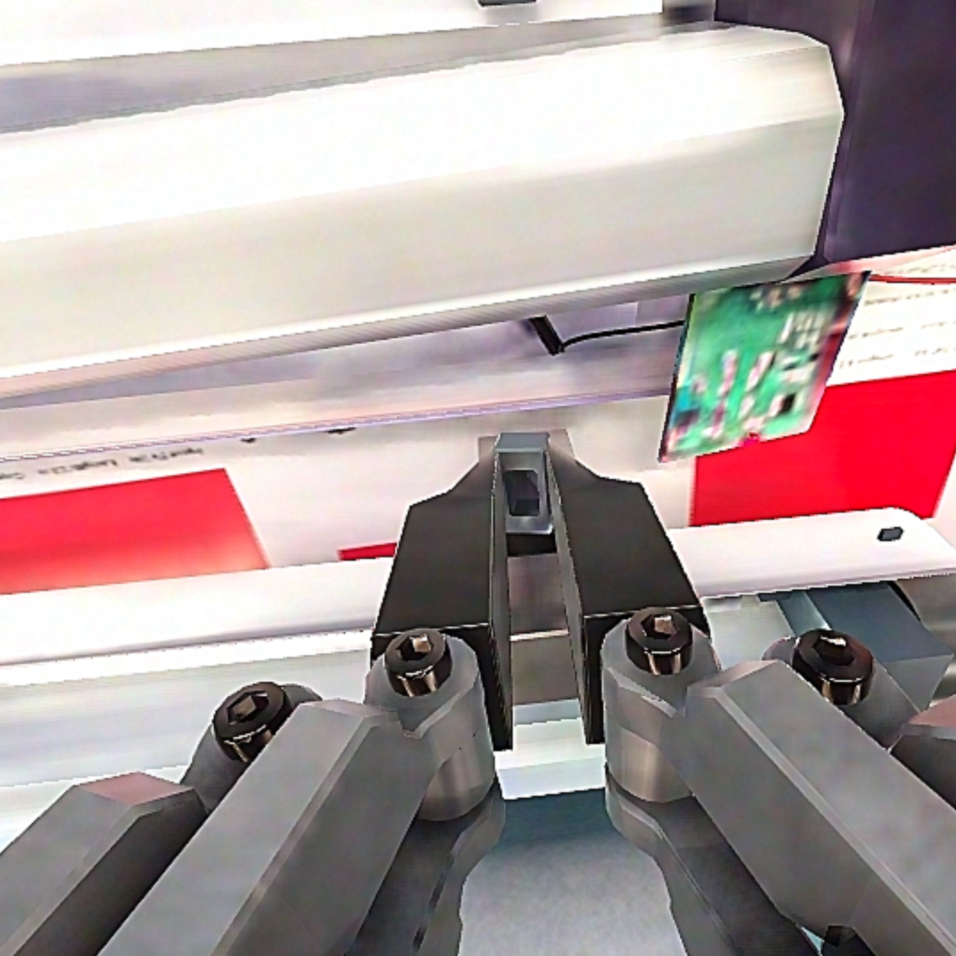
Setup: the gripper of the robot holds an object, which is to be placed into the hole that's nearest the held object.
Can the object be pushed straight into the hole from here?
Not yet. Turn the object 13° anticlockwise, as seen from its rear end. Then guide it straight in.

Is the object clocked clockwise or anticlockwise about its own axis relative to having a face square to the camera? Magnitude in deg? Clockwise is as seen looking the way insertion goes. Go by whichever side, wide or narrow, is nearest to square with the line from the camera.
Clockwise, 12°

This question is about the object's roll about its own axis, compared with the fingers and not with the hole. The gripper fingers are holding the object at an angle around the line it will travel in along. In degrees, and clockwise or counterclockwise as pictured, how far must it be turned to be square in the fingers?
11 degrees, counterclockwise

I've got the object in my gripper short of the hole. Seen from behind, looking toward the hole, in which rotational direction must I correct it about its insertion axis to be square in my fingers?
Counter-clockwise
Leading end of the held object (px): x=529, y=524
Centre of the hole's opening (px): x=530, y=539
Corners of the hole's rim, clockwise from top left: x=500, y=529, x=555, y=524, x=561, y=550, x=502, y=556
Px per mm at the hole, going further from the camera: 2.7
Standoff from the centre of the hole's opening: 3.9 mm
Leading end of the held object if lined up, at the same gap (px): x=528, y=524
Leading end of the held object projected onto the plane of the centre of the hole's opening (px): x=530, y=539
